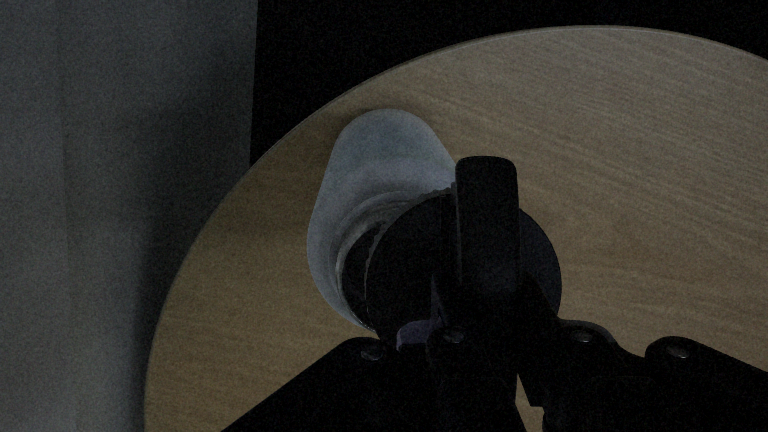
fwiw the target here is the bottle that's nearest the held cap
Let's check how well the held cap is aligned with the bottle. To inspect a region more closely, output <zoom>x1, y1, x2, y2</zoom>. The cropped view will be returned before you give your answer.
<zoom>240, 12, 660, 432</zoom>
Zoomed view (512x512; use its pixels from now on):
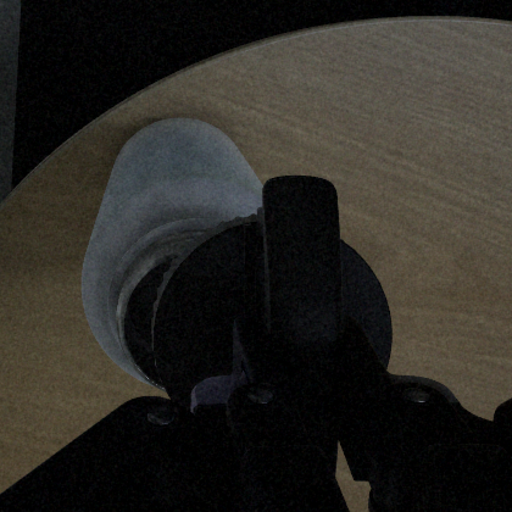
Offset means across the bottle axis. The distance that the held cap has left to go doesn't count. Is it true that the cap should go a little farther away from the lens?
Yes
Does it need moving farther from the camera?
Yes.
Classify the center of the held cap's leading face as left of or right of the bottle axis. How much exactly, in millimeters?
Right, 20.2 mm
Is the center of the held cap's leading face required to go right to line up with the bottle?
No
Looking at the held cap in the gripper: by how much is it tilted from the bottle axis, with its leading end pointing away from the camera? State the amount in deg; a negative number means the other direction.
10
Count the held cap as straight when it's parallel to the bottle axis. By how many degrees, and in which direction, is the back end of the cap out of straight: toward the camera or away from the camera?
10°, toward the camera
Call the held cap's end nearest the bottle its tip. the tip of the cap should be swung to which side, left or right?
right
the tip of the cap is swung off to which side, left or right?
left
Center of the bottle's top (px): (200, 326)
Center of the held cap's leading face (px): (262, 323)
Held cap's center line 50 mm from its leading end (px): (293, 368)
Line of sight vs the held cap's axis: 15°
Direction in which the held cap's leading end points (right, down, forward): [-0.03, -0.11, 0.99]
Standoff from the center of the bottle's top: 23.8 mm
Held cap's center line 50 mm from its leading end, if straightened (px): (291, 404)
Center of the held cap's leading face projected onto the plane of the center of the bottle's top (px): (252, 295)
